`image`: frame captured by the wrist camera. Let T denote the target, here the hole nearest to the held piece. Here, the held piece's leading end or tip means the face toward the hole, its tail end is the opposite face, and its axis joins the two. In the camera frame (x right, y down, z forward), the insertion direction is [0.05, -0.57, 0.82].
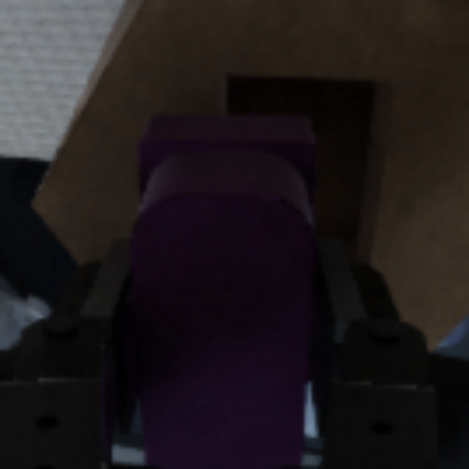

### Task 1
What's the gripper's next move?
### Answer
Swing the held piece's tail end 11° away from the camera, pivoting on its leading end. Shift the held piece 15.0 mm right. Then slide it straight in.

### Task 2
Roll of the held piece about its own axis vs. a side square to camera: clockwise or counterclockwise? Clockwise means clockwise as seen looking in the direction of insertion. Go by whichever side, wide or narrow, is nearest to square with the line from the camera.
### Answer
Counterclockwise

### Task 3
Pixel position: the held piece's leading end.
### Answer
[228, 261]

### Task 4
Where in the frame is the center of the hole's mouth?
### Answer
[299, 215]

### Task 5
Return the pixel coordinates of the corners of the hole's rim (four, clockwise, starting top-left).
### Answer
[221, 74], [395, 82], [360, 329], [219, 324]

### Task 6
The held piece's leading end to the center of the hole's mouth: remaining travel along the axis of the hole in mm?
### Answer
17.3 mm

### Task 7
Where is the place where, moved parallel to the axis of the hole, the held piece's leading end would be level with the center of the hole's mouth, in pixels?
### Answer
[232, 214]
